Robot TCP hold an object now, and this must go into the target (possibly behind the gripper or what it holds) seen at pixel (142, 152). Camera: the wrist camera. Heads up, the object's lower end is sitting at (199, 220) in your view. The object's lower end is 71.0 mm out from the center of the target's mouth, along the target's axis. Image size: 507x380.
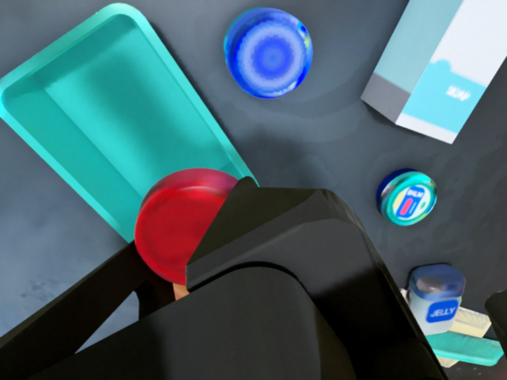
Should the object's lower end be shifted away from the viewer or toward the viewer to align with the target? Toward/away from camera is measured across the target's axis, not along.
away
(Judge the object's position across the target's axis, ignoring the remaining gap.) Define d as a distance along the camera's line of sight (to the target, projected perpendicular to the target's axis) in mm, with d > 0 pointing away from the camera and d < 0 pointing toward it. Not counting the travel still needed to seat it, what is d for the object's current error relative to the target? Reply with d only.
-8.5
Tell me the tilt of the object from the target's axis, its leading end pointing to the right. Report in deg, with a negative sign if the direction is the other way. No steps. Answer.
7
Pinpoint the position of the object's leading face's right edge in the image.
(259, 216)
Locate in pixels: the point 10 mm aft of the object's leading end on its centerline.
(199, 240)
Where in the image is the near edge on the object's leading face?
(195, 166)
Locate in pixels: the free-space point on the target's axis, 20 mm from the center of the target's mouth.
(143, 173)
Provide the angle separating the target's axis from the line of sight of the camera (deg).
25
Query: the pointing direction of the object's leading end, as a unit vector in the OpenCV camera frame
[-0.10, -0.49, 0.87]
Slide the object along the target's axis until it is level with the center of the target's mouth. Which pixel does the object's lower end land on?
(179, 130)
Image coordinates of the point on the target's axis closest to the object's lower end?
(145, 252)
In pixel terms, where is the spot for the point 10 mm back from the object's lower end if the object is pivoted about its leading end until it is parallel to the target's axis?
(204, 240)
